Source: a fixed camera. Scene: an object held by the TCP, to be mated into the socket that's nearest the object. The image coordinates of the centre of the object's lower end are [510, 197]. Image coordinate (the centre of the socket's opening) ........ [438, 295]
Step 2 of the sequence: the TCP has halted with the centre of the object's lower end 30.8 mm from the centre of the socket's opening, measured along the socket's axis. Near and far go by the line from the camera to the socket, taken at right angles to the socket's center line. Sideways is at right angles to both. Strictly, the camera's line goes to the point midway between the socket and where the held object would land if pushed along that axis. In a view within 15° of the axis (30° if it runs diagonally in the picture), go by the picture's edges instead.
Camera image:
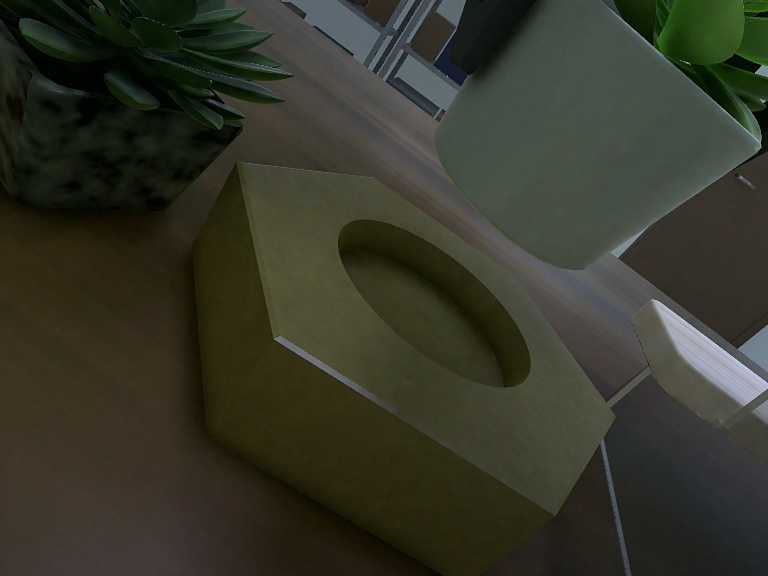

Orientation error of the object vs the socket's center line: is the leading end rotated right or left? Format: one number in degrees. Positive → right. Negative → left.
-4
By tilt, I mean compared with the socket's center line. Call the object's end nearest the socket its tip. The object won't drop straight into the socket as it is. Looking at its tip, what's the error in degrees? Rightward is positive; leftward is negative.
-4°
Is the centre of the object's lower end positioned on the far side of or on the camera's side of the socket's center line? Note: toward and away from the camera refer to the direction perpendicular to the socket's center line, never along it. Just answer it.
Far side
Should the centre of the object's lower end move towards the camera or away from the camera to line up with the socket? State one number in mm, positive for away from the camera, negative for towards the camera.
-18.9
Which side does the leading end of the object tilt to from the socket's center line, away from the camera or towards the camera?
Away
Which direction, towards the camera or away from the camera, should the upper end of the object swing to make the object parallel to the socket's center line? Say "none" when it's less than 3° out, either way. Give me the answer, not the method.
Away
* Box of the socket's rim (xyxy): [338, 219, 530, 387]
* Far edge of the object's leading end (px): [528, 177]
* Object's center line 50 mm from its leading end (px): [649, 51]
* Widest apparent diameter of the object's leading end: 201 px
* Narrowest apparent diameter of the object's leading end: 62 px
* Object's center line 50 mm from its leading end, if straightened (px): [637, 43]
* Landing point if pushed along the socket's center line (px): [448, 273]
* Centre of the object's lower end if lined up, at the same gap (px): [507, 212]
